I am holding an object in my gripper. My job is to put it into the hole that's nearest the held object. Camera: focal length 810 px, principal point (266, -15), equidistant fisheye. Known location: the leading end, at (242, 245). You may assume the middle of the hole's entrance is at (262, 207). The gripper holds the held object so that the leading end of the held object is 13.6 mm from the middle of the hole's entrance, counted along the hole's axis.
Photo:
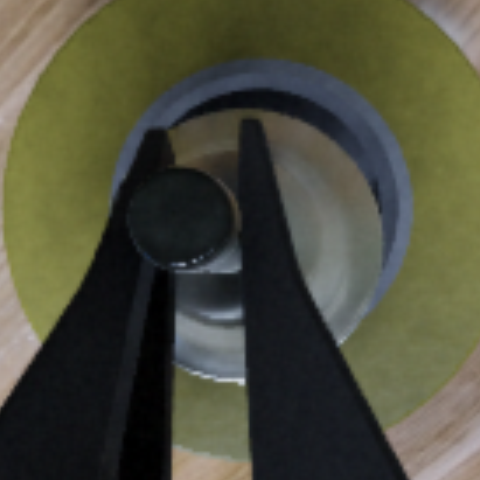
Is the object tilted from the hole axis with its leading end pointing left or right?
right

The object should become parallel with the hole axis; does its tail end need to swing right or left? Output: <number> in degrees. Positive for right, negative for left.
4.5

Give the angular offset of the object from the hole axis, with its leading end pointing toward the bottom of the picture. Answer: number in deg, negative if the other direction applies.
3.3

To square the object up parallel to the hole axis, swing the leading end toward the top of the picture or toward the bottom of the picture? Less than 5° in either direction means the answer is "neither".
neither

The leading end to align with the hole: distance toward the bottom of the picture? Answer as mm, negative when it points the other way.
-11.0

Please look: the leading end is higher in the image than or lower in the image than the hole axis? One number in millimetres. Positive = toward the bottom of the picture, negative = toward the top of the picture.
11.0
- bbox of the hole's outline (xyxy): [124, 72, 398, 342]
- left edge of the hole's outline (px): (124, 204)
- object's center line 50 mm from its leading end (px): (227, 239)
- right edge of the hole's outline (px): (398, 205)
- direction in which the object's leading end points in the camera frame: [0.04, 0.34, 0.94]
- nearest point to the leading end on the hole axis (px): (263, 206)
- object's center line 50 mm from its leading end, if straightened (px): (244, 252)
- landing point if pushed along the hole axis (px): (242, 243)
